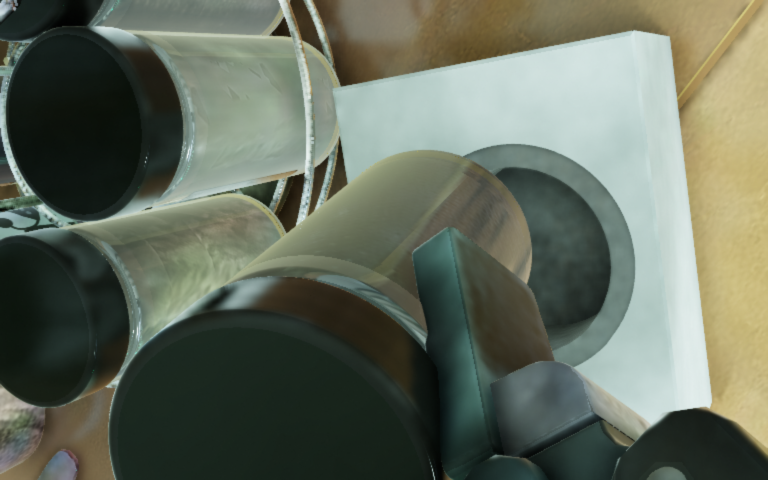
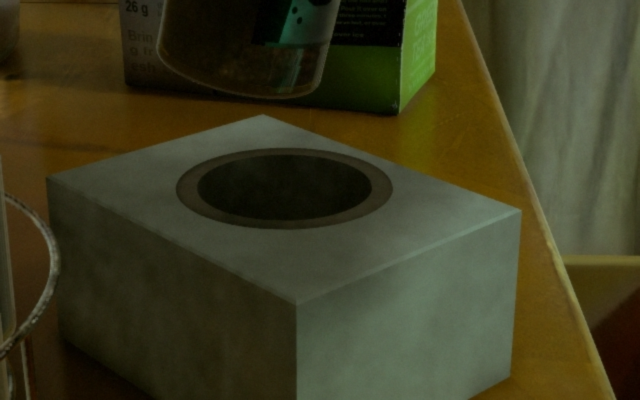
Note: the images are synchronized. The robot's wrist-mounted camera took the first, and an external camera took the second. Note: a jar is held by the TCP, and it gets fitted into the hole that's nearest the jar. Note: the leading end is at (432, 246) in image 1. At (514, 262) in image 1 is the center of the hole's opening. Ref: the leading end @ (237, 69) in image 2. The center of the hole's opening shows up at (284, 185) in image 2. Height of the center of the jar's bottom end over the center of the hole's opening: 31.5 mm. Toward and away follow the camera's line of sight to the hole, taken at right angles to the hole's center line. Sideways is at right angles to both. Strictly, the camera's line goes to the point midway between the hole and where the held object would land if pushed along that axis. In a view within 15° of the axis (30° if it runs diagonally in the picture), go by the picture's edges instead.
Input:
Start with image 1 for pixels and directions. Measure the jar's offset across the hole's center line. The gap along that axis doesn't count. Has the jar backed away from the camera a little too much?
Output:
Yes

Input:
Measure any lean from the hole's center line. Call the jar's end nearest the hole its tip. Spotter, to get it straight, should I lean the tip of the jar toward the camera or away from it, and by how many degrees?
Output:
Toward the camera, 5°

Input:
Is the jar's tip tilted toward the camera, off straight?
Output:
No.

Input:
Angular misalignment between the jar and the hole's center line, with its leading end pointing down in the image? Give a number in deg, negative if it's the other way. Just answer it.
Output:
-12

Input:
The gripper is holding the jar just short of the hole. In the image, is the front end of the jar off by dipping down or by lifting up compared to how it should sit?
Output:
up

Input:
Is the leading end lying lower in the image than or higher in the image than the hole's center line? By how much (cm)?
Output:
Higher, 1.24 cm

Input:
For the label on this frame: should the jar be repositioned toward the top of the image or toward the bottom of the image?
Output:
Bottom
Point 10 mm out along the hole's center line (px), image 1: (501, 271)
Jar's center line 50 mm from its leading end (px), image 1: (363, 342)
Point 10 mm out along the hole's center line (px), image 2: (284, 150)
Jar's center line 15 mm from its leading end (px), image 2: (248, 15)
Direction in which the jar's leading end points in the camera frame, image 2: [-0.22, 0.90, 0.39]
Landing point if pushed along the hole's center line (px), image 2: (239, 181)
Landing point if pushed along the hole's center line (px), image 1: (482, 222)
